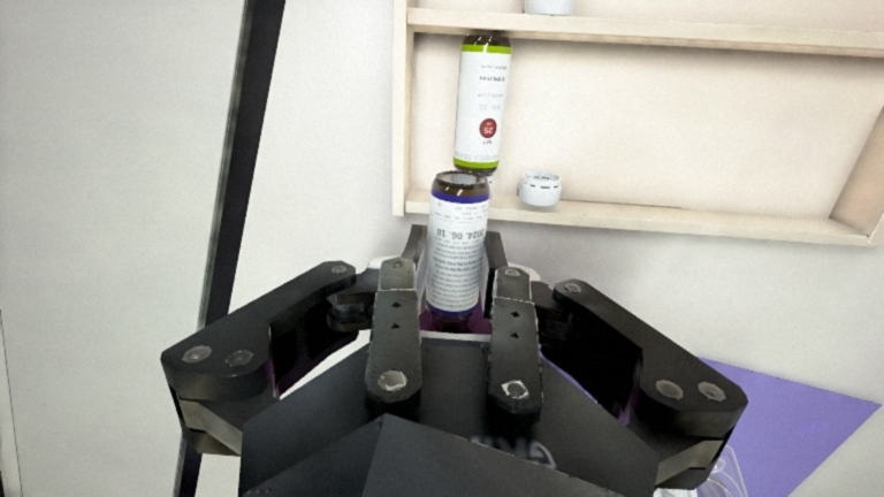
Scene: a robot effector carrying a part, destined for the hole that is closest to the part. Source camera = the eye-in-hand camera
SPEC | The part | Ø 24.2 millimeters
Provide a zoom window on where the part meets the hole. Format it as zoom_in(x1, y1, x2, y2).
zoom_in(280, 130, 610, 460)
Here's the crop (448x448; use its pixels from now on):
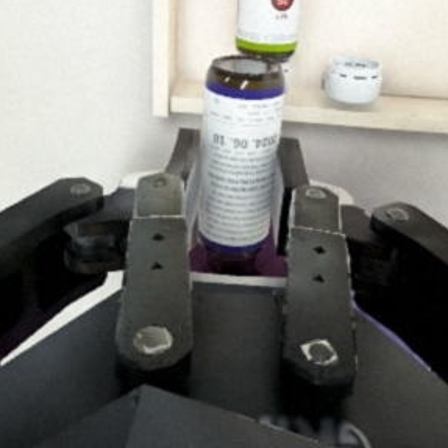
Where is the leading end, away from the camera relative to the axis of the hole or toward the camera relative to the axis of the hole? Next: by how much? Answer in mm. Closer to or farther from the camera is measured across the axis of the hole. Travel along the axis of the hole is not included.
away, 8.9 mm
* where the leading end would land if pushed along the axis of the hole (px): [229, 267]
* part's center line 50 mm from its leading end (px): [241, 126]
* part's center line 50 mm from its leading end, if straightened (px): [239, 126]
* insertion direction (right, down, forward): [-0.05, 0.90, 0.43]
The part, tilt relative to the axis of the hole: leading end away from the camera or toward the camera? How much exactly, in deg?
0 degrees
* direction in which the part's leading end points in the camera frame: [-0.06, 0.90, 0.44]
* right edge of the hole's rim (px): [266, 285]
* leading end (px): [230, 258]
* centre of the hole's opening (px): [229, 283]
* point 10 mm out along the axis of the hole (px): [231, 258]
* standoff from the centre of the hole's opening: 3.7 mm
